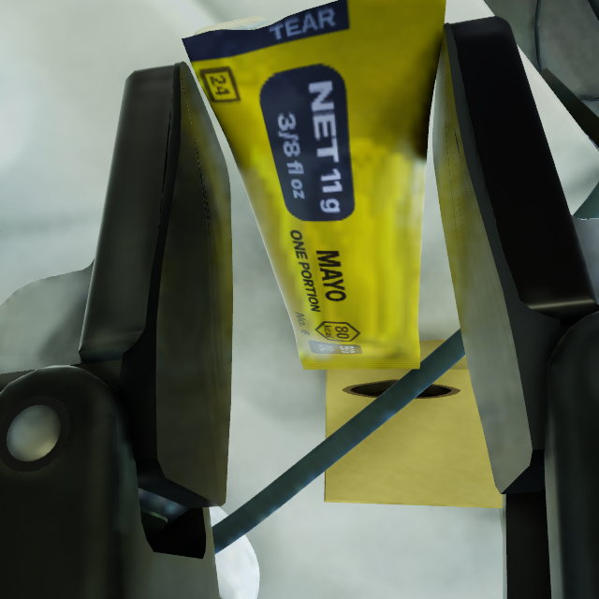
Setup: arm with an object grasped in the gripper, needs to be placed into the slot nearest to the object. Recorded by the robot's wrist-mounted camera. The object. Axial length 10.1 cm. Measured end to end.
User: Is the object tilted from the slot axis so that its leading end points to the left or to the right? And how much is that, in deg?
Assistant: 1° right
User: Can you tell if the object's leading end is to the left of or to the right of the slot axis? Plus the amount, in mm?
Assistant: 11.0 mm left
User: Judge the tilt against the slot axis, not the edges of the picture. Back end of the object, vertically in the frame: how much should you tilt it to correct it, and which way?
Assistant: 11°, down
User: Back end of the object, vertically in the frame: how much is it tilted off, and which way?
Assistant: 11°, up
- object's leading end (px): [360, 368]
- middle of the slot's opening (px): [400, 389]
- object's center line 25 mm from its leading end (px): [354, 323]
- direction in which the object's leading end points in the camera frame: [0.15, 0.49, 0.86]
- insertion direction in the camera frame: [0.13, 0.33, 0.94]
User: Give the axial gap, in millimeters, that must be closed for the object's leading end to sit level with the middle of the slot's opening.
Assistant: Can't tell exactly from nearly end-on: roughly 29 to 48 mm. A look from the side would settle it.
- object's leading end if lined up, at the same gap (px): [404, 365]
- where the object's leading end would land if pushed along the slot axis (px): [364, 391]
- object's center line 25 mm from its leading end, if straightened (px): [357, 343]
